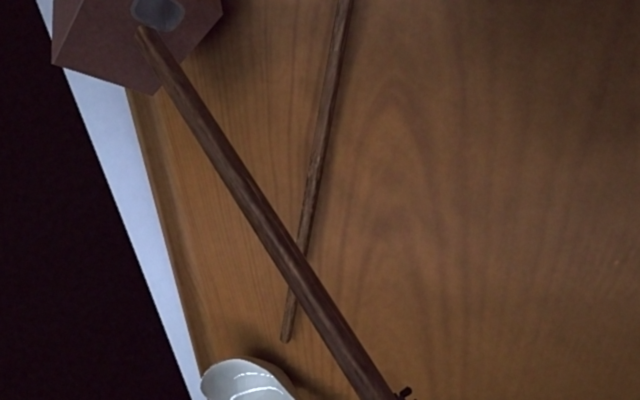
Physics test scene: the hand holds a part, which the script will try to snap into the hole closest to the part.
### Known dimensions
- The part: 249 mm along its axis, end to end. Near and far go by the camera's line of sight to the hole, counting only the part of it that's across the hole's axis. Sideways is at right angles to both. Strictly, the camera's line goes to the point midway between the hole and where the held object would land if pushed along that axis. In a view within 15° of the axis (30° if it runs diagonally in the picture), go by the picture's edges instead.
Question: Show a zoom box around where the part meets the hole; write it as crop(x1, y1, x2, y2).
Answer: crop(60, 0, 200, 140)
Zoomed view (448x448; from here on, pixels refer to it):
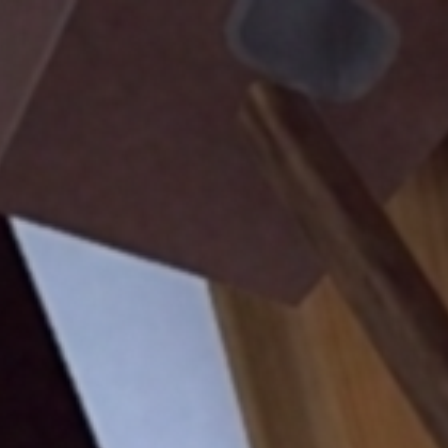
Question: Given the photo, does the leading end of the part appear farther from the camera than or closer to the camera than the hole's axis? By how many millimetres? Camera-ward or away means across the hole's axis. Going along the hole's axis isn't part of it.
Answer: Closer, 1.8 mm
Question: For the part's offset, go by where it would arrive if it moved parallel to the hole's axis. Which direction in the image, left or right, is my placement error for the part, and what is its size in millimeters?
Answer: Left, 4.1 mm
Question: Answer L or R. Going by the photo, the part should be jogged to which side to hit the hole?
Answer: R
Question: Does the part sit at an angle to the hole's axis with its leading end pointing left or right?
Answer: Left
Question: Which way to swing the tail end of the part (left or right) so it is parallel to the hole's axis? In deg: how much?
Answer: Left, 20°
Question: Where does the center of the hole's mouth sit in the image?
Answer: (314, 38)
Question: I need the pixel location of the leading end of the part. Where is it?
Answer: (271, 109)
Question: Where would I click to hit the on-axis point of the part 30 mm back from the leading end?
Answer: (433, 361)
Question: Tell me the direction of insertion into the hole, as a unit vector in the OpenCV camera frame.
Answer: [-0.22, -0.93, 0.28]
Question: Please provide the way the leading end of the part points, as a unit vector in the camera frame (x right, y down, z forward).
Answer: [-0.56, -0.80, 0.22]
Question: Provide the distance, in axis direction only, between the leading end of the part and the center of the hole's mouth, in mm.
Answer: 11.0 mm
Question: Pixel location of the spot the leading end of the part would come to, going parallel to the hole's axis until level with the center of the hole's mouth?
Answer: (263, 14)
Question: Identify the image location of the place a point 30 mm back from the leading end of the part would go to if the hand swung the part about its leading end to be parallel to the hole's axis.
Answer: (296, 405)
